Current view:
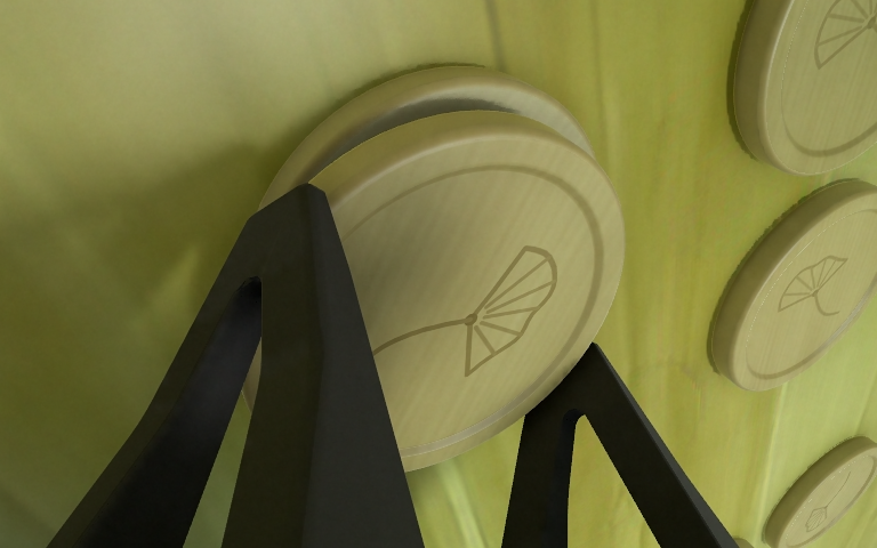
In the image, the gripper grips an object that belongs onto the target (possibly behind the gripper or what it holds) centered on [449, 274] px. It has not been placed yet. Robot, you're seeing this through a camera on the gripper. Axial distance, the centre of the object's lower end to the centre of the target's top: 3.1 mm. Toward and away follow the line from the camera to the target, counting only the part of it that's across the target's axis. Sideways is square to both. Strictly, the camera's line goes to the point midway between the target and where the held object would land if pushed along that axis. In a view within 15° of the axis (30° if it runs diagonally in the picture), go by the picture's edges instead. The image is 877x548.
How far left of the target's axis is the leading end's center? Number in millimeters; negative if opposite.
6
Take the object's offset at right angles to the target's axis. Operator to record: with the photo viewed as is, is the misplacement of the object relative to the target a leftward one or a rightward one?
Leftward
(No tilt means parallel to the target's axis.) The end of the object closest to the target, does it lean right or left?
It leans right.
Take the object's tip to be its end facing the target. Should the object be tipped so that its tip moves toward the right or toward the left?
Its tip should move toward the left.
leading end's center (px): (433, 299)
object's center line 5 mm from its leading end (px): (445, 314)
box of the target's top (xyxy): [255, 80, 603, 426]
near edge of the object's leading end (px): (311, 173)
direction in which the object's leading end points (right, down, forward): [-0.44, -0.55, 0.71]
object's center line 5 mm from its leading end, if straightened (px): (446, 313)
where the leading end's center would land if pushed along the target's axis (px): (426, 290)
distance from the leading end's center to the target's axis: 6 mm
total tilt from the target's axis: 3°
